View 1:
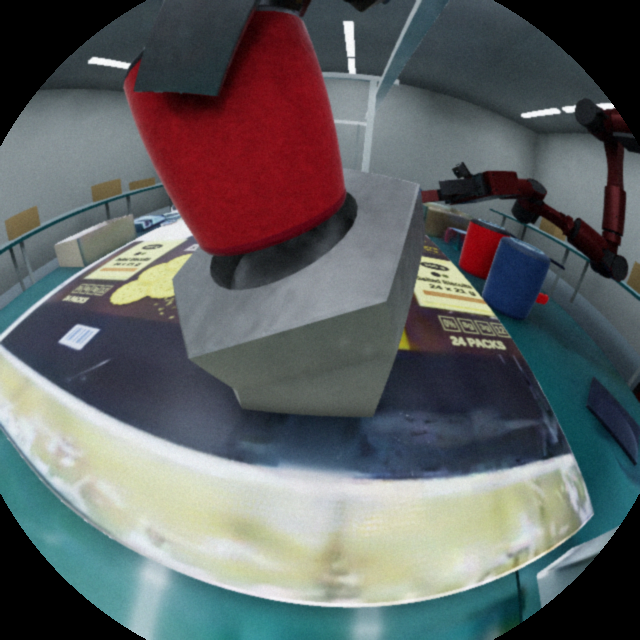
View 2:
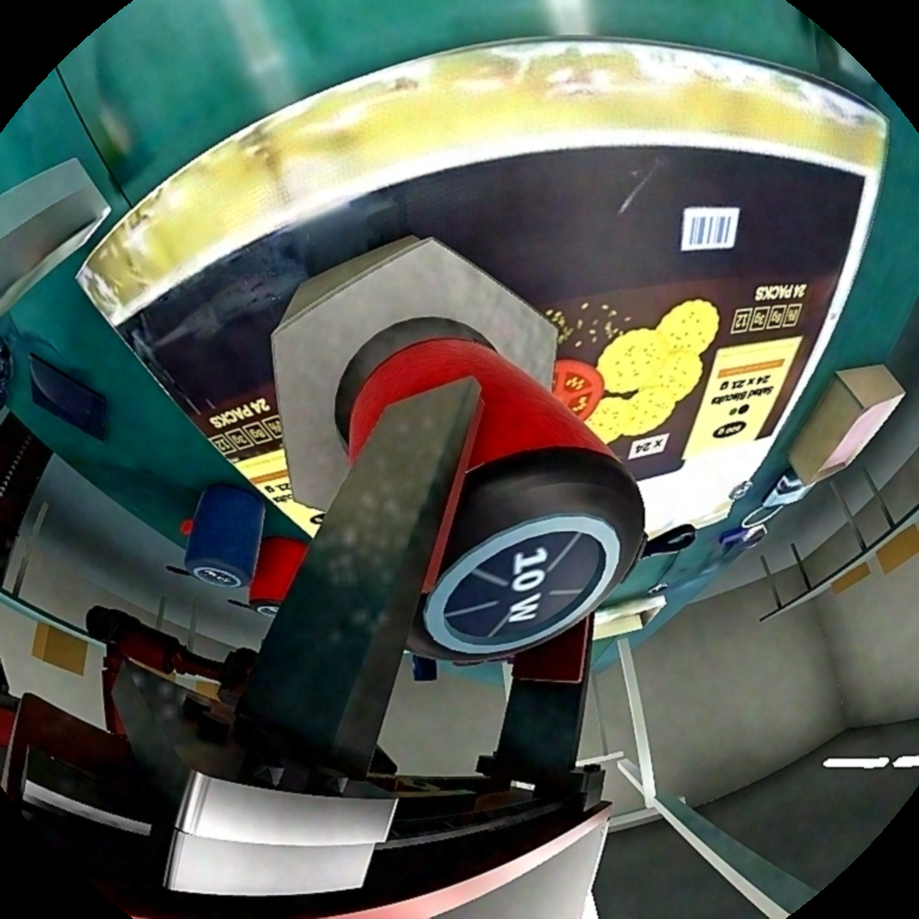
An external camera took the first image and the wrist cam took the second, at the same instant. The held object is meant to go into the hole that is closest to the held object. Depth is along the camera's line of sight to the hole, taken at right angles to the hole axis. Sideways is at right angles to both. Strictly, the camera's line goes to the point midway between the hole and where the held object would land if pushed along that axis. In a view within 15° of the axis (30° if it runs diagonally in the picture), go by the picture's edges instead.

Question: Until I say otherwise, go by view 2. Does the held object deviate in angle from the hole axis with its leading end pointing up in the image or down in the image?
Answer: up
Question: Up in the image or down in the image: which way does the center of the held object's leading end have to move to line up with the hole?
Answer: up
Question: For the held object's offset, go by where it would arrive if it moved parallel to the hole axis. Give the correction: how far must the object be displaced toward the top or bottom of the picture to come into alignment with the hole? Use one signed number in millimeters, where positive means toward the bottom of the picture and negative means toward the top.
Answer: -4.3 mm
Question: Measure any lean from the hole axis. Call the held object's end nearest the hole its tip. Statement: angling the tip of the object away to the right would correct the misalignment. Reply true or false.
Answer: false
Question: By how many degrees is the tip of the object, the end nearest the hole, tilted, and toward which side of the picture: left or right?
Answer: 4° to the right
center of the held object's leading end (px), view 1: (270, 212)
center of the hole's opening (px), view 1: (277, 228)
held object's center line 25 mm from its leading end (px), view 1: (253, 165)
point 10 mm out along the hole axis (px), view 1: (267, 211)
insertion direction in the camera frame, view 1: [0.34, 0.57, 0.75]
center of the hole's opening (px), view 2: (428, 409)
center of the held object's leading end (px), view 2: (440, 424)
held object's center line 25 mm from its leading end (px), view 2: (456, 455)
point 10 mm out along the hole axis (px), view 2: (435, 417)
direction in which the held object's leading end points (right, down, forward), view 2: [-0.27, -0.53, 0.80]
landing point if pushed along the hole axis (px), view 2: (435, 418)
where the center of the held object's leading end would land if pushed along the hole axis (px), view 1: (276, 223)
